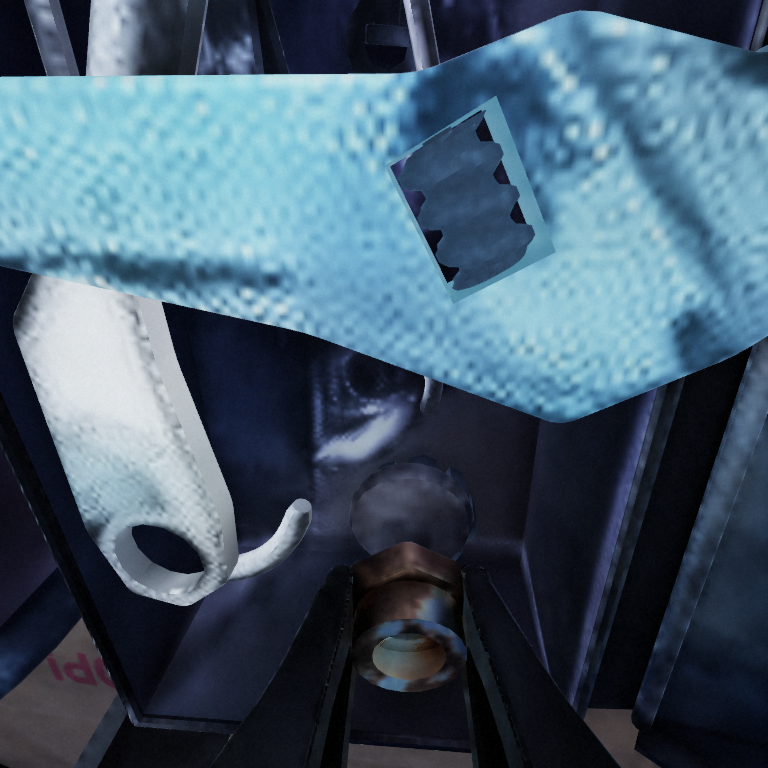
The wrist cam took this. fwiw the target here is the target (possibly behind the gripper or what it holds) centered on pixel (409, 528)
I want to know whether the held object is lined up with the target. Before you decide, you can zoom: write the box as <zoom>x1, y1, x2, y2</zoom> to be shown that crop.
<zoom>270, 360, 600, 690</zoom>
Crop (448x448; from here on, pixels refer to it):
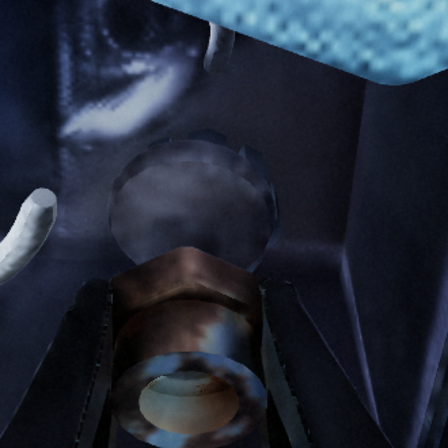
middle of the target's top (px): [189, 228]
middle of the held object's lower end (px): [185, 306]
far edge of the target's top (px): [185, 287]
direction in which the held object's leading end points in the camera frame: [0.02, -0.43, 0.90]
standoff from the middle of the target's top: 15.2 mm
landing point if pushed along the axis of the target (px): [189, 236]

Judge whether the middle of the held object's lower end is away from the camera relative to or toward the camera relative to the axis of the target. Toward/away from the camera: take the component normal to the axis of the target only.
away

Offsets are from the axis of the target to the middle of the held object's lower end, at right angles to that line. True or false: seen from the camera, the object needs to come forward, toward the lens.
True

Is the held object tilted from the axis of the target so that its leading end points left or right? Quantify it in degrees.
left, 4 degrees

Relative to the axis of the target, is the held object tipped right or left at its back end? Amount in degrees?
right, 4 degrees

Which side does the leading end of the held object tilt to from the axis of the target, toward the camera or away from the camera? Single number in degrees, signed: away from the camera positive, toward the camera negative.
0
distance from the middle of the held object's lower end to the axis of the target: 2.0 mm
